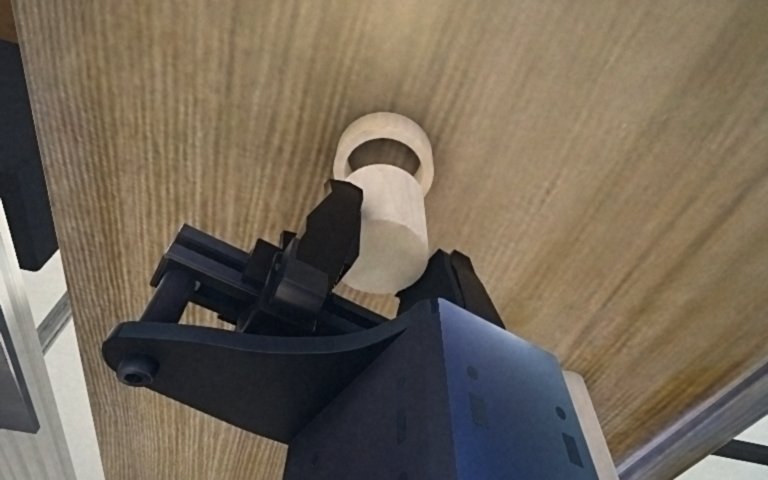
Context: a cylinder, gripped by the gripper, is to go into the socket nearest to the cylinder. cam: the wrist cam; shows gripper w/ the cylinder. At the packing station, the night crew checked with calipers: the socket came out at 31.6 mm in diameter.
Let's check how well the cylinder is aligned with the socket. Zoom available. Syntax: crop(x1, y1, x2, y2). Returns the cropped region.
crop(230, 20, 490, 280)
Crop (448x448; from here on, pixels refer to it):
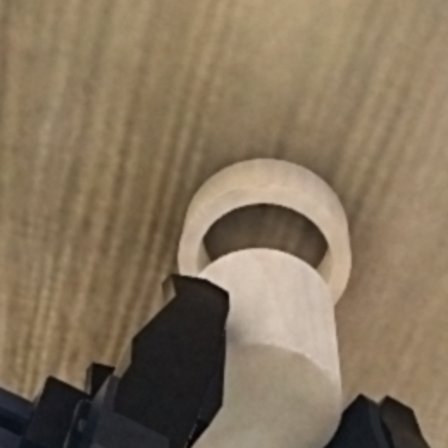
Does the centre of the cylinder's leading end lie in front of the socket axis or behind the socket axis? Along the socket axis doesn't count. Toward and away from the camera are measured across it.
In front
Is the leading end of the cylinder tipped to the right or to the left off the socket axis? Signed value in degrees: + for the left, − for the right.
1
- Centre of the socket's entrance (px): (264, 266)
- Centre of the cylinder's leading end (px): (259, 313)
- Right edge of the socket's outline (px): (332, 270)
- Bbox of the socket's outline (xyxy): [196, 204, 331, 322]
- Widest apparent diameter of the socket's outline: 135 px
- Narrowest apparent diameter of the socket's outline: 117 px
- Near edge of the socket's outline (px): (267, 203)
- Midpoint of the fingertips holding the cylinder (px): (259, 376)
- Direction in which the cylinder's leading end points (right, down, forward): [0.01, -0.61, 0.79]
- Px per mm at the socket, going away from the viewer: 3.7
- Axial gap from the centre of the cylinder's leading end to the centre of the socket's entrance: 0.034 m
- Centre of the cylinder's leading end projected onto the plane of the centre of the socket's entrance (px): (264, 231)
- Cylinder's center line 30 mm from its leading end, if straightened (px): (253, 413)
